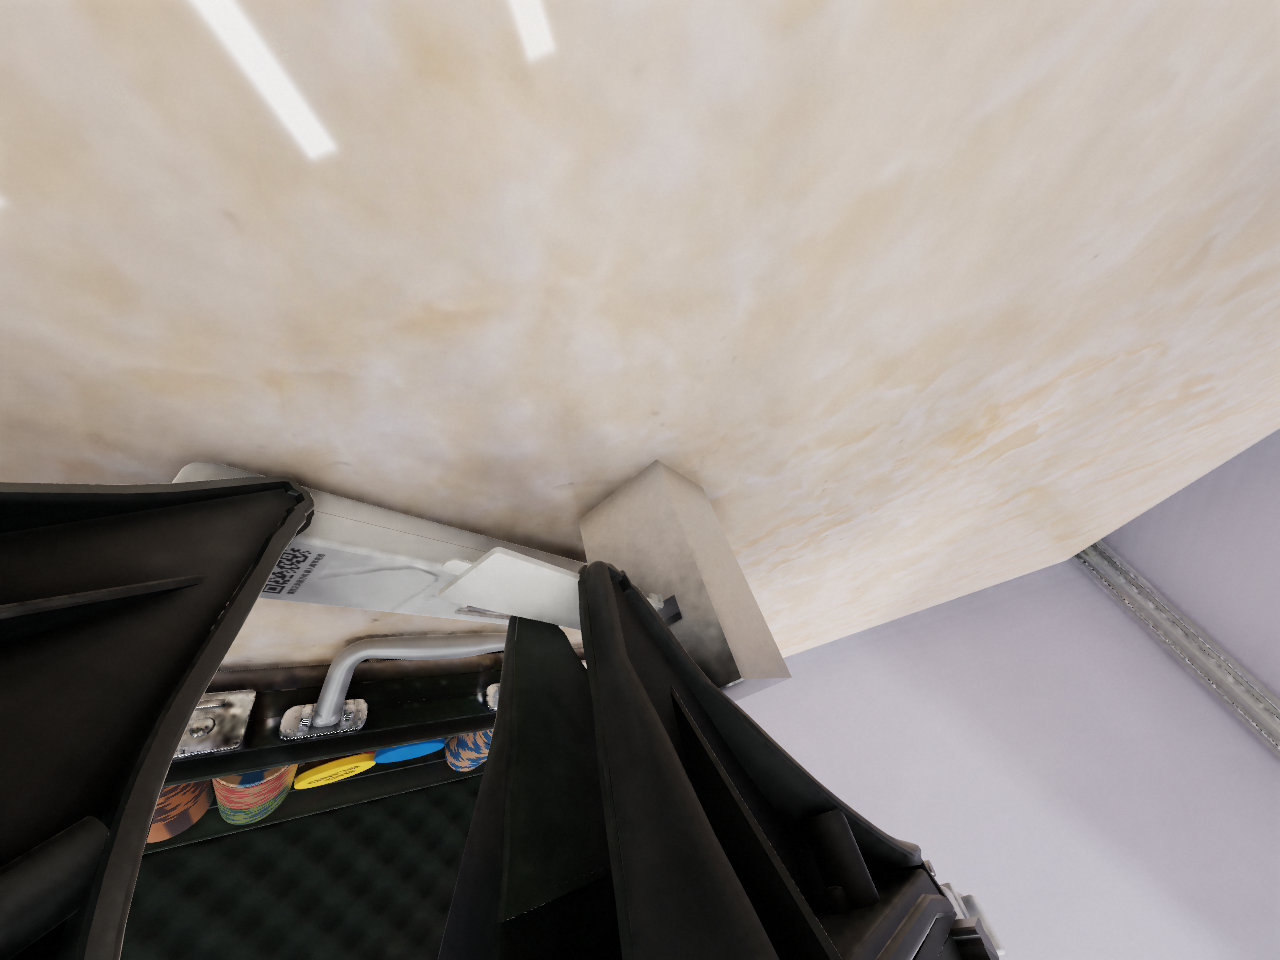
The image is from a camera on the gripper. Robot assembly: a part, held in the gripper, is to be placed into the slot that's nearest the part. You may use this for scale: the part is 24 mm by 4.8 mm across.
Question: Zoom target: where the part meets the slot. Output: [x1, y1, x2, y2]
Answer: [380, 380, 740, 740]
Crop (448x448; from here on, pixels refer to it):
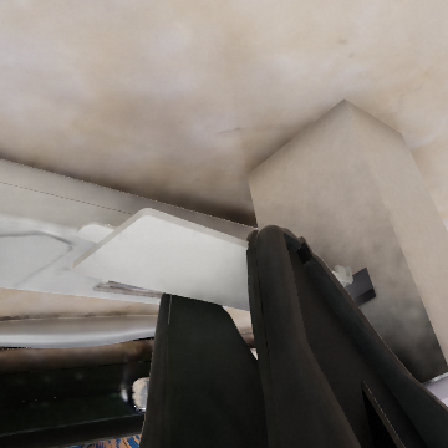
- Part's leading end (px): (317, 294)
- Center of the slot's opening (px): (332, 303)
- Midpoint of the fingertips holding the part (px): (261, 273)
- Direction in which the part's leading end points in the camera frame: [0.63, 0.41, 0.66]
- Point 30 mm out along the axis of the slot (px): (249, 293)
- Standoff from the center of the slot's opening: 4 mm

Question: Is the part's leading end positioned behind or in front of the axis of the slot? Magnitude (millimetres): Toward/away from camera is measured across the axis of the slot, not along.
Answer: Behind, 2 mm

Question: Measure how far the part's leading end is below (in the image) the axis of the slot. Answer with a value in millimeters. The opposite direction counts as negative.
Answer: -2

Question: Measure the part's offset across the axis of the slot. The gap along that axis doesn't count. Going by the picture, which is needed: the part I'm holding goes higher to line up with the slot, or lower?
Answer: lower

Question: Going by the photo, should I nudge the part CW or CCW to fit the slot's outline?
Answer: Nudge it 2° CCW.

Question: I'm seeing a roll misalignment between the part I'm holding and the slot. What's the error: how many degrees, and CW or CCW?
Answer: 2° CW

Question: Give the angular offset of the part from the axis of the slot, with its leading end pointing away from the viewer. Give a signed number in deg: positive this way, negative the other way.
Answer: -1

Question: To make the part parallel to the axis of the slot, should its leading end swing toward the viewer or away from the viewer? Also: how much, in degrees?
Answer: Away, 1°

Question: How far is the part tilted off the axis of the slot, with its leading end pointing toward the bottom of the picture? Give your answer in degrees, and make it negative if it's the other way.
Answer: 5

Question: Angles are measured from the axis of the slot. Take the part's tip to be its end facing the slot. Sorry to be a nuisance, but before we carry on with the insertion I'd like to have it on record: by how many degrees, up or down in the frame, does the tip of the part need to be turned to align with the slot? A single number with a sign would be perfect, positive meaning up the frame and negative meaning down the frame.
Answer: +5°

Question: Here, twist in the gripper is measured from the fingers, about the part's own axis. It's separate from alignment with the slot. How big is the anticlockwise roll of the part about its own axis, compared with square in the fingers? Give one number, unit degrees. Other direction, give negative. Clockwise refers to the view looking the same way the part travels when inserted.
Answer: -1
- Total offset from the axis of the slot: 3 mm
